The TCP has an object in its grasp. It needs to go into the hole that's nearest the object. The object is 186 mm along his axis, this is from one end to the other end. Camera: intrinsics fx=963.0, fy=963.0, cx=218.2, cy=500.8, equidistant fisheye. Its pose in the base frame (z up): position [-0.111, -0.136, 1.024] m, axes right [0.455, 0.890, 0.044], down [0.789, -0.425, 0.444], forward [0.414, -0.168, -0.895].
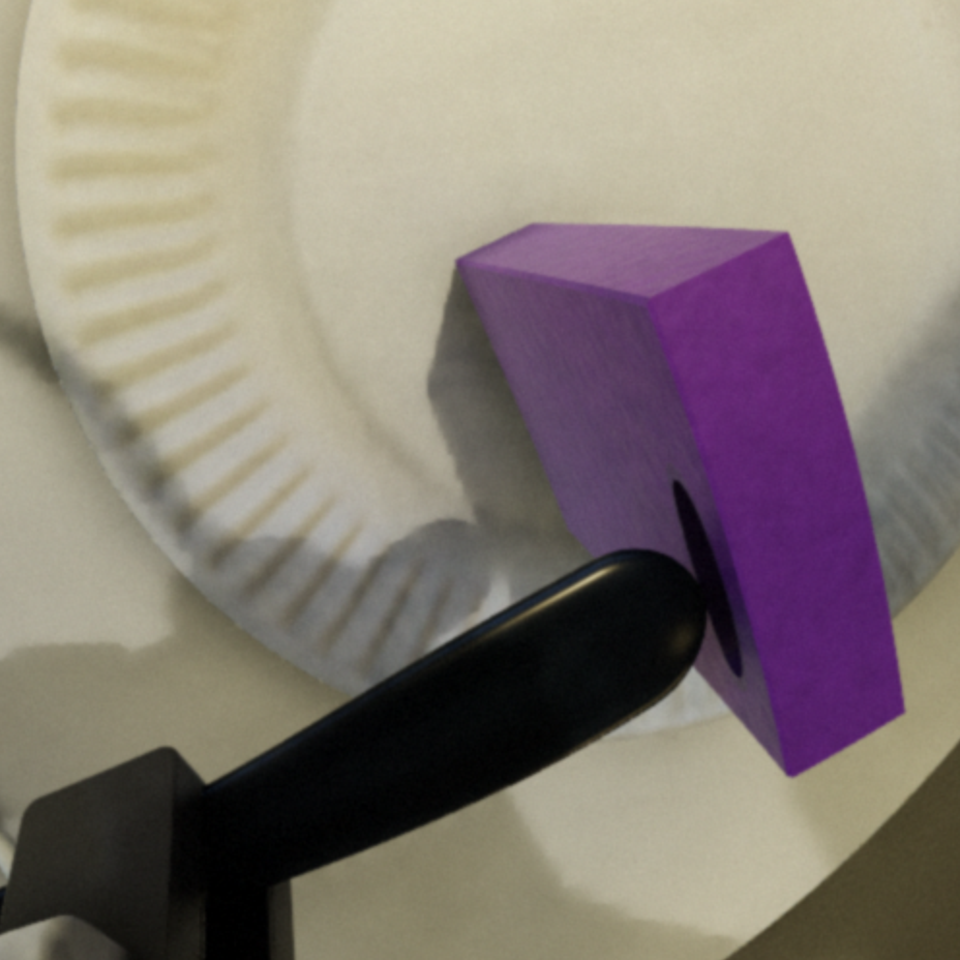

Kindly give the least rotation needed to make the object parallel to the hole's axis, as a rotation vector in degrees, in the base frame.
[2, 0, -4]
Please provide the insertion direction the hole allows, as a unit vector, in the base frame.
[0.00, 1.00, 0.00]
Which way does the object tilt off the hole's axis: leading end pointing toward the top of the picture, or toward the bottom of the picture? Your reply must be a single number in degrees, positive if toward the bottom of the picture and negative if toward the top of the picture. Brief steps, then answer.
Leading end at (699, 589)
50 mm back along its center line: (301, 811)
If it were straight, that would be at (285, 779)
The difference has a component of 35.5 px toward the bottom of the picture
At about 8.89 px/mm, that's 35.5 / 8.89 = 4.0 mm
Its rear end leans asin(4.0 / 50) = 5° that way, so its leading end points toward the top of the picture
Final answer: -5
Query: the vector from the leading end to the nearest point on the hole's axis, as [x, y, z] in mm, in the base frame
[-1.3, 0.0, 1.4]
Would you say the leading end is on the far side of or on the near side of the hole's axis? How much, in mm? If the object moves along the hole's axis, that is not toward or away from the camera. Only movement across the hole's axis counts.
Far side, 1.9 mm
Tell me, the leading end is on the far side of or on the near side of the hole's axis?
Far side
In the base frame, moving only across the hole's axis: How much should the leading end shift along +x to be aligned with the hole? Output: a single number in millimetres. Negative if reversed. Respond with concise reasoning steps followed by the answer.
Move toward the bottom of the picture ≈ 0.0 mm, along [0.74, 0.00, 0.67]
Move to the far side ≈ -1.9 mm, along [0.67, 0.00, -0.74]
x: 0.0 × 0.74 + -1.9 × 0.67 = -1.3 mm
Final answer: -1.3
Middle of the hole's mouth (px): (710, 583)
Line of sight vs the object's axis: 77°
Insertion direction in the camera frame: [0.89, -0.42, -0.17]
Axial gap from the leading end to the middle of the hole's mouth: 0.9 mm
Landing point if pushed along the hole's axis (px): (706, 585)
